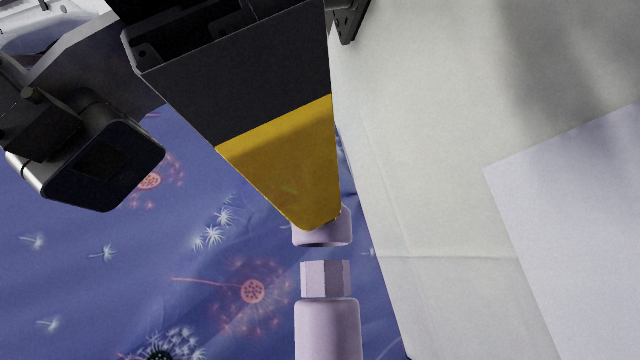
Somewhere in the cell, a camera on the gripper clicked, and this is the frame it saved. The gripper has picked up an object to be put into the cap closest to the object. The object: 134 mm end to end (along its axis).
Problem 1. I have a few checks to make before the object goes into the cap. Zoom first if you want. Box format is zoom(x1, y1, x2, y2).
zoom(240, 170, 430, 360)
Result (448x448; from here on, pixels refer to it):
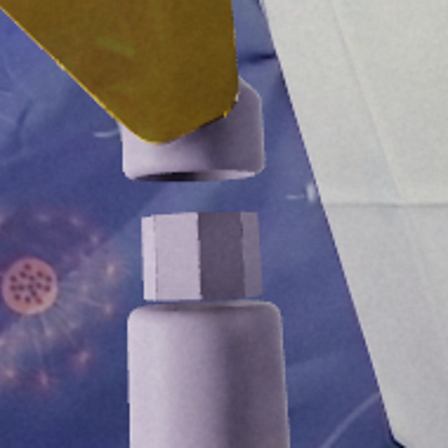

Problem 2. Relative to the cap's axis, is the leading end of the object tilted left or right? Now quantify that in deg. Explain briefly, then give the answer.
Leading end at (199, 215)
20 mm back along its center line: (206, 363)
If it were straight, that would be at (205, 363)
The difference has a component of 0.1 px right
At about 7.19 px/mm, that's 0.1 / 7.19 = 0.0 mm
Its tail end leans asin(0.0 / 20) = 0° that way
Answer: 0°

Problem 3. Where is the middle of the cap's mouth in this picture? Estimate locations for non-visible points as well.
(194, 176)

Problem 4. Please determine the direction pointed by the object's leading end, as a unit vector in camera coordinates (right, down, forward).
[-0.04, -0.96, 0.29]

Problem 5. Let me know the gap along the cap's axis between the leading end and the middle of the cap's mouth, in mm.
5.9

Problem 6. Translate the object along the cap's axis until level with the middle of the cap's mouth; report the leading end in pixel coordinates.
(197, 174)

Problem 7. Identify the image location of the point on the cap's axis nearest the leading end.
(196, 216)
